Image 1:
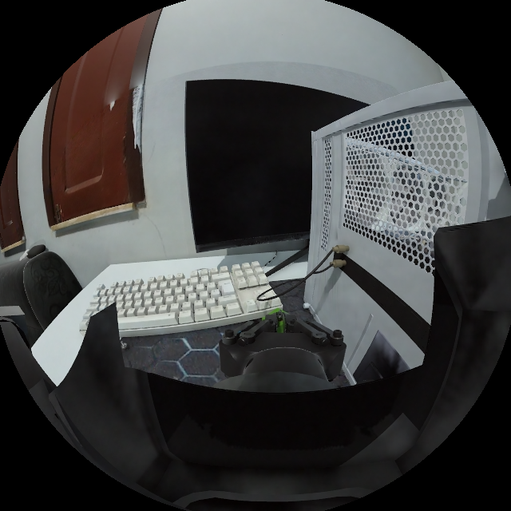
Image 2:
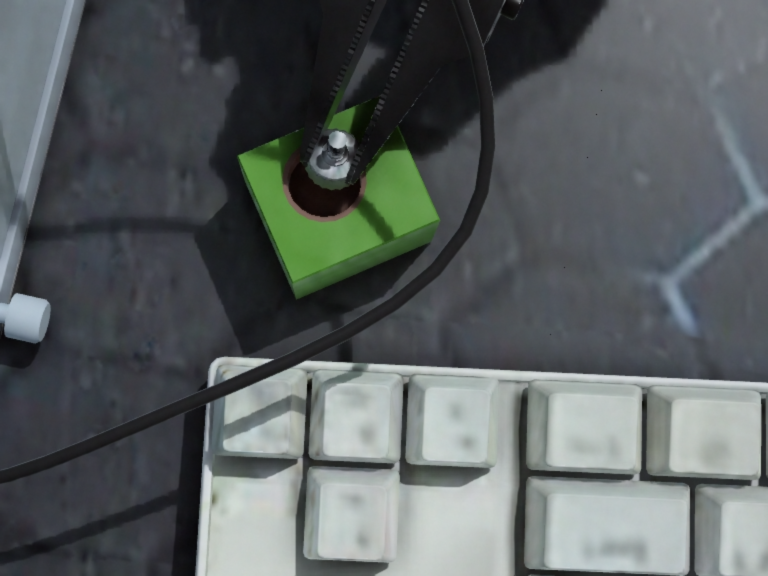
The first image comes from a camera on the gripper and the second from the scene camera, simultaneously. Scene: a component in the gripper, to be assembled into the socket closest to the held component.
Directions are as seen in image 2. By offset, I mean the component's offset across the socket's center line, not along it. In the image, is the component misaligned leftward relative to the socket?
No

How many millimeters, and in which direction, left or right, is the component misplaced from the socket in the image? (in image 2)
2 mm, right

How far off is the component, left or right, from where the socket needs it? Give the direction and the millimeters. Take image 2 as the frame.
2 mm right

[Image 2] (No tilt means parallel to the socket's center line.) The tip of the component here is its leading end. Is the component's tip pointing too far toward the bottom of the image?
Yes

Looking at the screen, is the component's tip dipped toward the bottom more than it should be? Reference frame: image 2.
Yes

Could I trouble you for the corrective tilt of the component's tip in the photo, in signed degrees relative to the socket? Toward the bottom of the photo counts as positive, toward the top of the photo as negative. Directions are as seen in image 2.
-10°

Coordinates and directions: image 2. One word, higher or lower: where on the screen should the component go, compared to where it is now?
lower

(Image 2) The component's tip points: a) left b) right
a

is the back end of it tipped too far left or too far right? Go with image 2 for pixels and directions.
right

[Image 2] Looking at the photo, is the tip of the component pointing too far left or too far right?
It's pointing too far left.
